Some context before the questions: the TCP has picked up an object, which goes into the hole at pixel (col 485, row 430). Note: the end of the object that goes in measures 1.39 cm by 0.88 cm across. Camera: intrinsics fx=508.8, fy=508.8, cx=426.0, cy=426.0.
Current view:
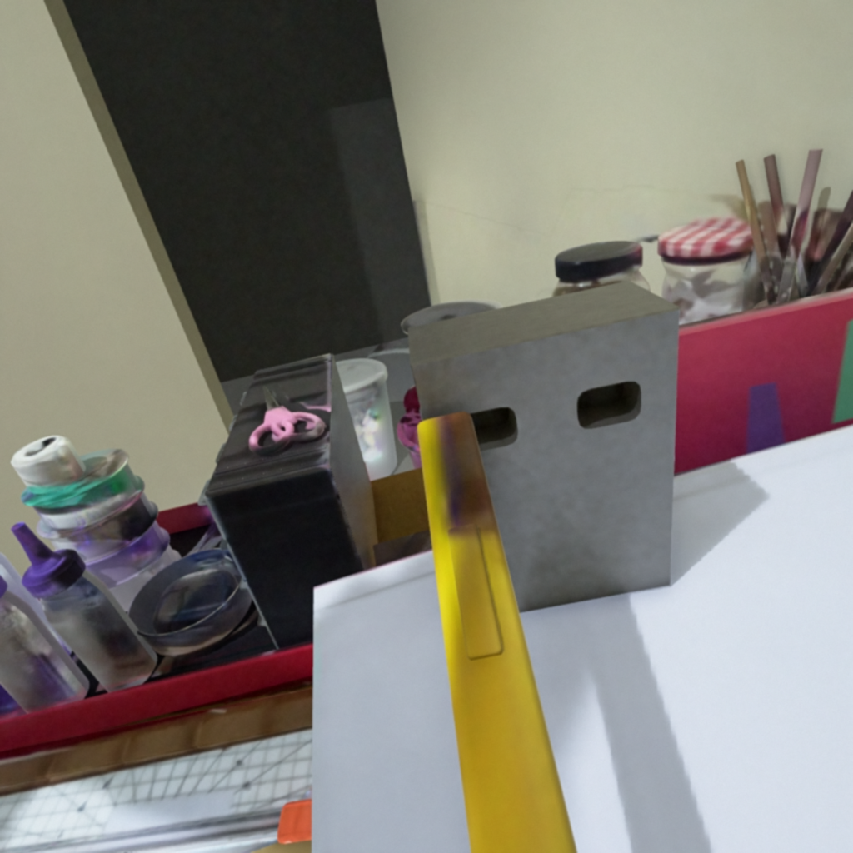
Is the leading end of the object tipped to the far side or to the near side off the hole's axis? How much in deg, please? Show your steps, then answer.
Leading end at (444, 422)
50 mm back along its center line: (479, 610)
If it were straight, that would be at (470, 561)
The difference has a component of 58.7 px to the far side
At about 4.23 px/mm, that's 58.7 / 4.23 = 13.9 mm
Its tail end leans asin(13.9 / 50) = 16° that way, so its leading end points to the near side
Answer: Near side, 16 deg
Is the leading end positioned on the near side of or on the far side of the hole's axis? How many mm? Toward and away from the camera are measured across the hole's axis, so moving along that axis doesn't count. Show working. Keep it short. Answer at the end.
Leading end at (444, 422), hole at (485, 430)
Gap along the axis ≈ 6.7 mm
Pushed straight in, it lands at (442, 411)
Its miss has a component of 29.8 px to the near side
Scale that way ≈ 3.3 px/mm
Offset = 29.8 / 3.3 = 9.0 mm
Answer: Near side, 9.0 mm
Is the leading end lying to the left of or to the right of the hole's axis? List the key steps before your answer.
Leading end at (444, 422), hole at (485, 430)
Gap along the axis ≈ 6.7 mm
Pushed straight in, it lands at (442, 411)
Its miss has a component of 36.9 px left
Scale that way ≈ 3.75 px/mm
Offset = 36.9 / 3.75 = 9.8 mm
Answer: Left
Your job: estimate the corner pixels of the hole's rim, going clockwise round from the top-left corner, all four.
(450, 417), (514, 404), (519, 443), (458, 455)
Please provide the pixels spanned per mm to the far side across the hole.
3.2
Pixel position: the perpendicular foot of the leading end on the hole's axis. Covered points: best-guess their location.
(489, 442)
